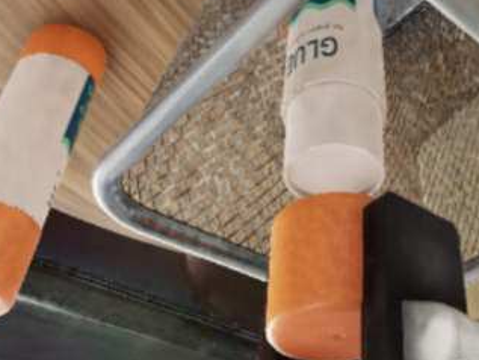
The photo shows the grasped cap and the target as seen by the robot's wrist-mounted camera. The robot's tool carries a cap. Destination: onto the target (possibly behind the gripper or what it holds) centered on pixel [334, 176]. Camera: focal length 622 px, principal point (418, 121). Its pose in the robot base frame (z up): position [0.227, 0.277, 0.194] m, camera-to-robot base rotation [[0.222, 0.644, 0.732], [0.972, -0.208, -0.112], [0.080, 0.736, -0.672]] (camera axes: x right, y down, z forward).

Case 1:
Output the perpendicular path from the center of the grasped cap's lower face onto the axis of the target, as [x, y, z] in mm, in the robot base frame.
[1.8, -1.5, 0.0]

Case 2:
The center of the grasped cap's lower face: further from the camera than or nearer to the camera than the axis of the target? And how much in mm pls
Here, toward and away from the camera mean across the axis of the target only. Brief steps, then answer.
Leading end at (337, 228), target at (334, 176)
Gap along the axis ≈ 15.7 mm
Pushed straight on, it lands at (337, 171)
Its miss has a component of 5.8 px nearer to the camera
Scale that way ≈ 2.61 px/mm
Offset = 5.8 / 2.61 = 2.2 mm
=> 2.2 mm nearer

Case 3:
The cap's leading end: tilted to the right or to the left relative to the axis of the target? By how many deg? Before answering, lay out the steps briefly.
Leading end at (337, 228)
20 mm back along its center line: (338, 315)
If it were straight, that would be at (336, 315)
The difference has a component of 1.7 px to the right
At about 5.14 px/mm, that's 1.7 / 5.14 = 0.3 mm
Its tail end leans asin(0.3 / 20) = 1° that way, so its leading end points to the left
=> 1° left

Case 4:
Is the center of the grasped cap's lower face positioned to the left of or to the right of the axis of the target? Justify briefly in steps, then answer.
Leading end at (337, 228), target at (334, 176)
Gap along the axis ≈ 15.7 mm
Pushed straight on, it lands at (337, 171)
Its miss has a component of 3.5 px to the right
Scale that way ≈ 4.27 px/mm
Offset = 3.5 / 4.27 = 0.8 mm
=> right

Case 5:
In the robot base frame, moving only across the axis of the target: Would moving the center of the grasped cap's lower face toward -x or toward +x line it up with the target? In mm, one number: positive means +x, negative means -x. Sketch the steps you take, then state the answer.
Move to the right ≈ -0.8 mm, along [0.32, 0.95, 0.00]
Move further from the camera ≈ 2.2 mm, along [0.95, -0.32, 0.00]
x: -0.8 × 0.32 + 2.2 × 0.95 = 1.8 mm
=> 1.8

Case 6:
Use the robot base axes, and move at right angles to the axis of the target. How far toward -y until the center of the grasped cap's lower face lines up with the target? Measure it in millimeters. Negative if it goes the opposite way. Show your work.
Move to the right ≈ -0.8 mm, along [0.32, 0.95, 0.00]
Move further from the camera ≈ 2.2 mm, along [0.95, -0.32, 0.00]
y: -0.8 × 0.95 + 2.2 × -0.32 = -1.5 mm
=> 1.5

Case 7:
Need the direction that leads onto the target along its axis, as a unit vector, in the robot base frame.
[0.00, 0.00, -1.00]

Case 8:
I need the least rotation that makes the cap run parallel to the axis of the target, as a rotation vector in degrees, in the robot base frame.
[1, -1, 0]

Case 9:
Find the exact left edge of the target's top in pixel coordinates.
(282, 176)

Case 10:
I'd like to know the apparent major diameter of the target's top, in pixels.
101

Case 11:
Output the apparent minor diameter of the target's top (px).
61

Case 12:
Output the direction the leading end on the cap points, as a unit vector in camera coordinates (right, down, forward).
[-0.09, -0.74, 0.66]

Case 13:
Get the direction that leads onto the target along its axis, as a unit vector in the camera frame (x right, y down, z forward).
[-0.08, -0.74, 0.67]
